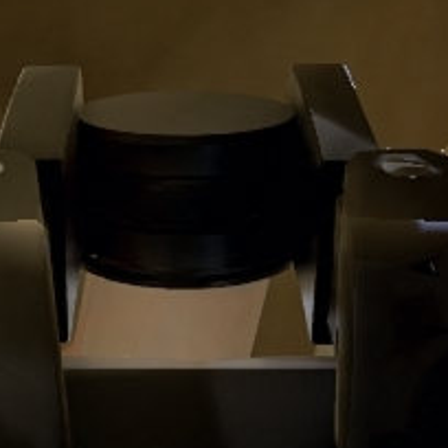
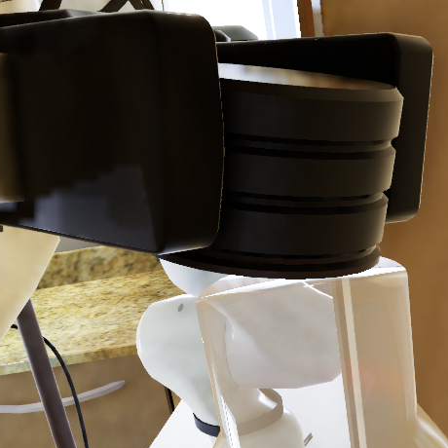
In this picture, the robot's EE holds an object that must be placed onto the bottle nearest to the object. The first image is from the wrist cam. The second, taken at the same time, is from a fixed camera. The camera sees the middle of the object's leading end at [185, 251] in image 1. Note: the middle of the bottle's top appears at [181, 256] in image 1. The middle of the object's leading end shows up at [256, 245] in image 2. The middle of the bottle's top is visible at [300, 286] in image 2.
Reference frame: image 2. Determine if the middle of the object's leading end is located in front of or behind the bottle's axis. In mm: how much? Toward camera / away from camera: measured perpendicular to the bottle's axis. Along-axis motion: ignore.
behind, 5 mm

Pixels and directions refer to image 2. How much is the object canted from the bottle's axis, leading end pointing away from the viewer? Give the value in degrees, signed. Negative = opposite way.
-1
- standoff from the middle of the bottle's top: 4 mm
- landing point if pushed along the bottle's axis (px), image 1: [179, 279]
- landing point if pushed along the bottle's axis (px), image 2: [262, 279]

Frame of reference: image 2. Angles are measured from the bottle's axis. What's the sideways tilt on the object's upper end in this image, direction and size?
Right, 14°

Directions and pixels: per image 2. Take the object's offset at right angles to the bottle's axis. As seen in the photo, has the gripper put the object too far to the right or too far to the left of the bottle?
It has put it too far to the left.
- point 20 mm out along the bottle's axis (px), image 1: [209, 123]
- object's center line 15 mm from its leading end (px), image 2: [267, 112]
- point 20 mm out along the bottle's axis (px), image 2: [275, 105]
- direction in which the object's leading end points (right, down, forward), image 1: [0.01, 0.96, 0.27]
